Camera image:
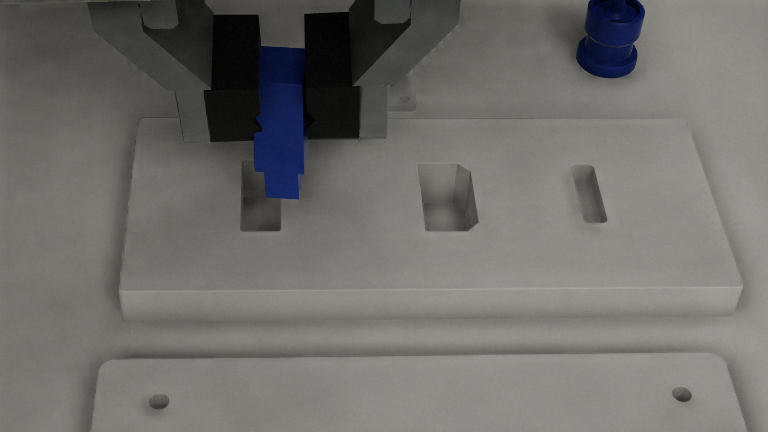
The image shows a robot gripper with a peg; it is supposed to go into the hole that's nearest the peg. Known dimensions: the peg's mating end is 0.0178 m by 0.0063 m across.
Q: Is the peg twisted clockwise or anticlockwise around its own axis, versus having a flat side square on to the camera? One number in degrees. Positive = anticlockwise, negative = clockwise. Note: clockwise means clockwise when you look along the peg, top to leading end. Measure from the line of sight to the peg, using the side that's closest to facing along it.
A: -9

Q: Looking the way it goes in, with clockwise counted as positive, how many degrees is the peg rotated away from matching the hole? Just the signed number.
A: +7

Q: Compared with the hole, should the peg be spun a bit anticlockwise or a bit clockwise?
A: anticlockwise

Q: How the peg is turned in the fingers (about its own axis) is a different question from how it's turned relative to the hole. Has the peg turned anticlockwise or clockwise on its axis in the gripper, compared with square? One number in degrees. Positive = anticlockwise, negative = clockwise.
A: -7

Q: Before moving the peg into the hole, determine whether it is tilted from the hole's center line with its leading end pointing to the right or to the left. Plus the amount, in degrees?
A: Right, 3°

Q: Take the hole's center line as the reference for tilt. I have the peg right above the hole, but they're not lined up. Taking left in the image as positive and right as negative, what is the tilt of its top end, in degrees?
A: 3°

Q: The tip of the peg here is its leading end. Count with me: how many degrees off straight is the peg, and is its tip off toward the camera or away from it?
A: 6 degrees, away from the camera.

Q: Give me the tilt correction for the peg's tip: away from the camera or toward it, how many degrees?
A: Toward the camera, 6°

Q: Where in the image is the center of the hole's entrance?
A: (260, 194)

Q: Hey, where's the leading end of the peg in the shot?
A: (287, 164)

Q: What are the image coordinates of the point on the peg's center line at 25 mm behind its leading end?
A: (281, 69)

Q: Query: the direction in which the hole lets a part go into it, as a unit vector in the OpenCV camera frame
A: [-0.05, 0.72, 0.69]

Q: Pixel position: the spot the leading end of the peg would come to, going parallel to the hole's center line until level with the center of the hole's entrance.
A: (287, 192)

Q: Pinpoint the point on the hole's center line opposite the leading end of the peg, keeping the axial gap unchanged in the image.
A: (260, 165)

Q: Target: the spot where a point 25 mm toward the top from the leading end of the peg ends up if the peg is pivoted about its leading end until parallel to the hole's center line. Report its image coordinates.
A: (288, 60)
